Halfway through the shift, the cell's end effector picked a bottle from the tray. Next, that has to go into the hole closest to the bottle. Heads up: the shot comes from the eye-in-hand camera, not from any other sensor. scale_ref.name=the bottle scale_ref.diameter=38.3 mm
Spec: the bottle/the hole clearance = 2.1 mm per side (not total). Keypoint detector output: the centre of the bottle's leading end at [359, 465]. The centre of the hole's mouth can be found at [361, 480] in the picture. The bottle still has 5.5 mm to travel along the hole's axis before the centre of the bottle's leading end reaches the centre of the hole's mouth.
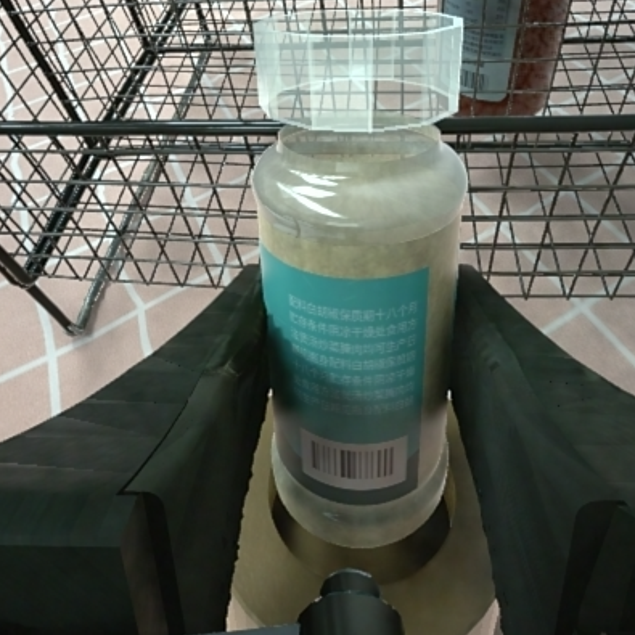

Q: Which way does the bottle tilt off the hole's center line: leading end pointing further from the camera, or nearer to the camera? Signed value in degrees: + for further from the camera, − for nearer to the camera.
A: -3

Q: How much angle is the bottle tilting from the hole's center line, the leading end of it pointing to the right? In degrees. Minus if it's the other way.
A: +1

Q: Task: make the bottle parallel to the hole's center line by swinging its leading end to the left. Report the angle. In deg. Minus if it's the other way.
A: +1

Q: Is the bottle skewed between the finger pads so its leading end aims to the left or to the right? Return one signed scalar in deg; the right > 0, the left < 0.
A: 0
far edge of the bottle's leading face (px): [361, 400]
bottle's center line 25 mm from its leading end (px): [359, 379]
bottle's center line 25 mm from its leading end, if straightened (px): [361, 384]
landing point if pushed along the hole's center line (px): [358, 481]
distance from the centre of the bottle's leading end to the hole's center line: 0.6 mm
